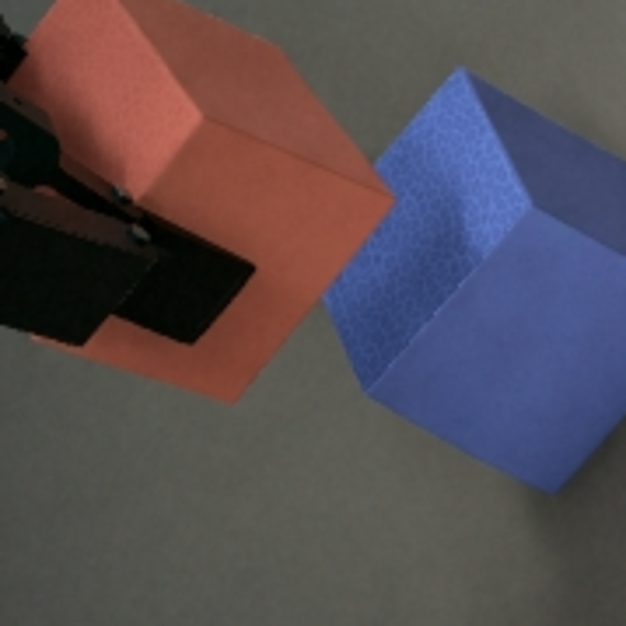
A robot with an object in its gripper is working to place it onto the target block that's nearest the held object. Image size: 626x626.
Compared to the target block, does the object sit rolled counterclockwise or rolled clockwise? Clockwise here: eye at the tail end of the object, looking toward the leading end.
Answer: Counterclockwise

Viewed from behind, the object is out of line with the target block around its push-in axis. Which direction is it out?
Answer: Counterclockwise

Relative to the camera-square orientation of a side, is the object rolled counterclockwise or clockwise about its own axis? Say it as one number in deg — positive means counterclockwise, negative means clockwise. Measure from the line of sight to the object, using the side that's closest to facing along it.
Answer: -22

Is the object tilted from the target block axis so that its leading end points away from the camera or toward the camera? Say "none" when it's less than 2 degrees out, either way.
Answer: Away

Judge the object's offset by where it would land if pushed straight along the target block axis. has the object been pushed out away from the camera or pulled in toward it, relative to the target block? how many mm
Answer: pulled in toward the camera, 13.6 mm

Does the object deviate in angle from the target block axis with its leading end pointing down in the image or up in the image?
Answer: Up

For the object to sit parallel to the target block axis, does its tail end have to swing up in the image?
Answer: Yes

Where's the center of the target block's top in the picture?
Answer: (411, 226)

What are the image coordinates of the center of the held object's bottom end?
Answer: (257, 226)

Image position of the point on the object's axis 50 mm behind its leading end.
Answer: (92, 159)

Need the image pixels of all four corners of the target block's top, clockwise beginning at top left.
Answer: (459, 61), (531, 203), (361, 397), (298, 247)

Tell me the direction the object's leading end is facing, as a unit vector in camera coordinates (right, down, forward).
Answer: [0.60, 0.31, 0.74]

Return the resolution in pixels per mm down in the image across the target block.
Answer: 4.4

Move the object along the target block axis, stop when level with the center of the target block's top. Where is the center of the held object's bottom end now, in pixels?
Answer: (403, 305)

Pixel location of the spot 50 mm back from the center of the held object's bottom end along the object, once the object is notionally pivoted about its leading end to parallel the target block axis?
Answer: (79, 130)

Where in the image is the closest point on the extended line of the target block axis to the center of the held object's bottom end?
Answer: (266, 146)

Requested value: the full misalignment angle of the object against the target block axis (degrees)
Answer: 12 degrees
